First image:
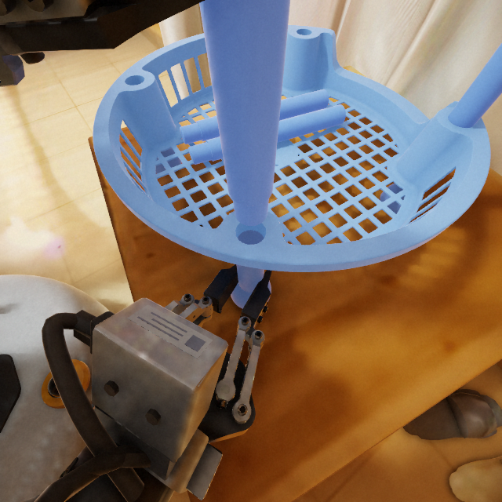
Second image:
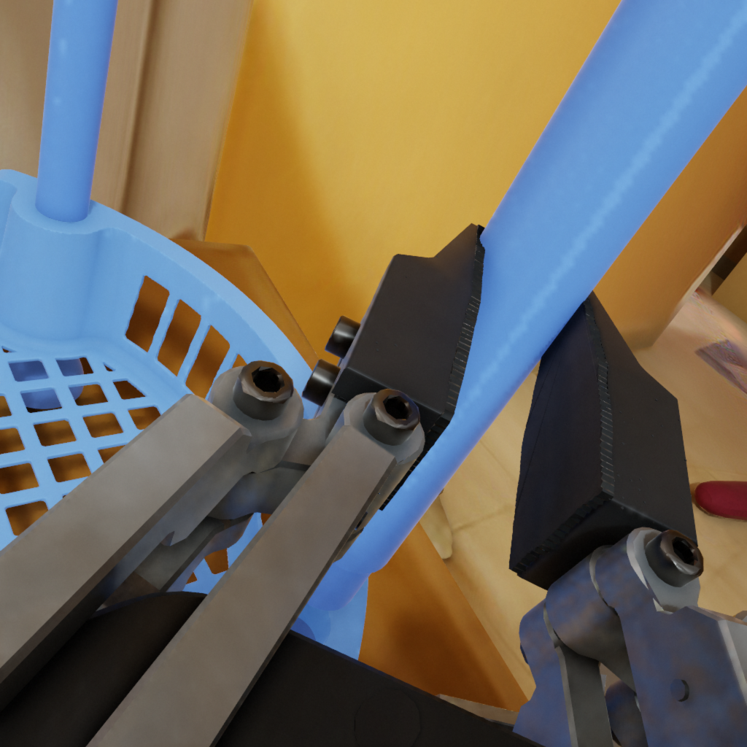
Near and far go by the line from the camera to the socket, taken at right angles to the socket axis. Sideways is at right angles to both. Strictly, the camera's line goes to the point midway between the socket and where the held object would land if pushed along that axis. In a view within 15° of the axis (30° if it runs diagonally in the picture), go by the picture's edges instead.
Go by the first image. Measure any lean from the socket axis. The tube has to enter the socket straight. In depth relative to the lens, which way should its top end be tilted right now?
Away from the lens
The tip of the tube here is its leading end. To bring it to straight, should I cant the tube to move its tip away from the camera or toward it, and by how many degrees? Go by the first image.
Tip toward the camera, 3°
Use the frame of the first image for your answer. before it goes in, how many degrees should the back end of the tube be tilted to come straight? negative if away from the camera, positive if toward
-3°
